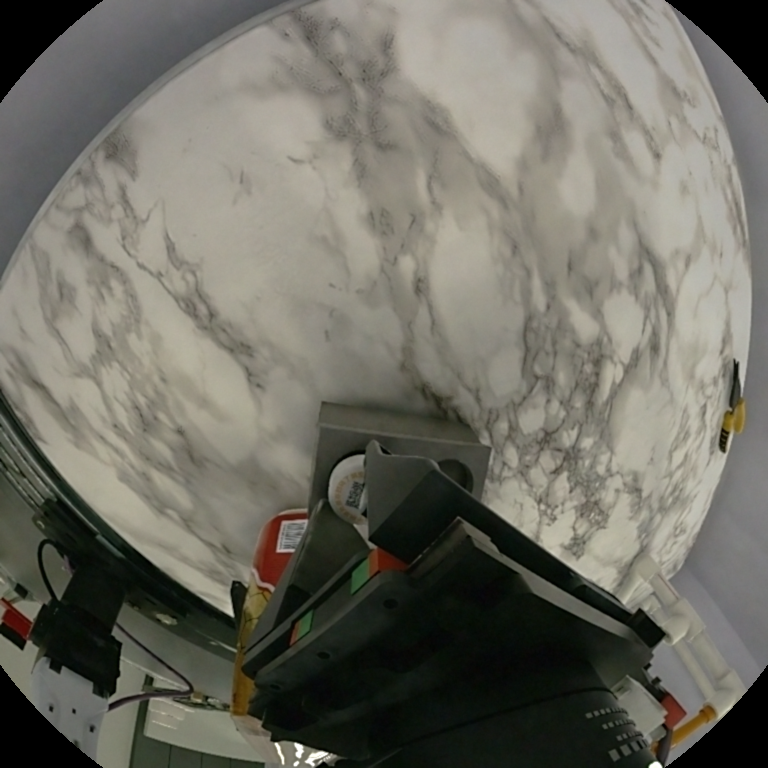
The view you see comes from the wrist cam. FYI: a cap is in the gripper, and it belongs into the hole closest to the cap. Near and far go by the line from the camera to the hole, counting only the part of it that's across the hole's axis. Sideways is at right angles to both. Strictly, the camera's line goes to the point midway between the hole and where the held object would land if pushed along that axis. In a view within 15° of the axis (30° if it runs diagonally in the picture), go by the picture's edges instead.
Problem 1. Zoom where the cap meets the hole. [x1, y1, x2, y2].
[280, 440, 410, 570]
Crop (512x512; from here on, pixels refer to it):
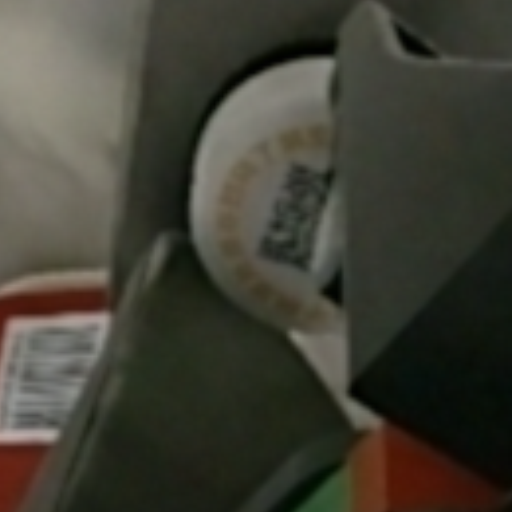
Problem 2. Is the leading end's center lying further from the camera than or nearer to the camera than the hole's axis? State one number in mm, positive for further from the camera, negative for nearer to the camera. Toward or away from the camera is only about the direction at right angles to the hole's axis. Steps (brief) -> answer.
Leading end at [327, 181], hole at [320, 162]
Gap along the axis ≈ 6.1 mm
Pushed straight in, it lands at [319, 165]
Its miss has a component of 2.0 px further from the camera
Scale that way ≈ 7.65 px/mm
Offset = 2.0 / 7.65 = 0.3 mm
Final answer: 0.3
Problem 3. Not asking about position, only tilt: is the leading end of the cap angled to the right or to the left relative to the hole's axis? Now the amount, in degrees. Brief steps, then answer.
Leading end at [327, 181]
10 mm back along its center line: [326, 216]
If it were straight, that would be at [342, 209]
The difference has a component of 17.8 px to the left
At about 9.03 px/mm, that's 17.8 / 9.03 = 2.0 mm
Its tail end leans asin(2.0 / 10) = 12° that way, so its leading end points to the right
Final answer: 12° right
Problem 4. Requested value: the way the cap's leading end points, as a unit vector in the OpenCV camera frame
[-0.05, -0.10, 0.99]
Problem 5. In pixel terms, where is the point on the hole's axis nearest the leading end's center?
[329, 177]
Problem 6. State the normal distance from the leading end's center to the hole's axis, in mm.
0.5
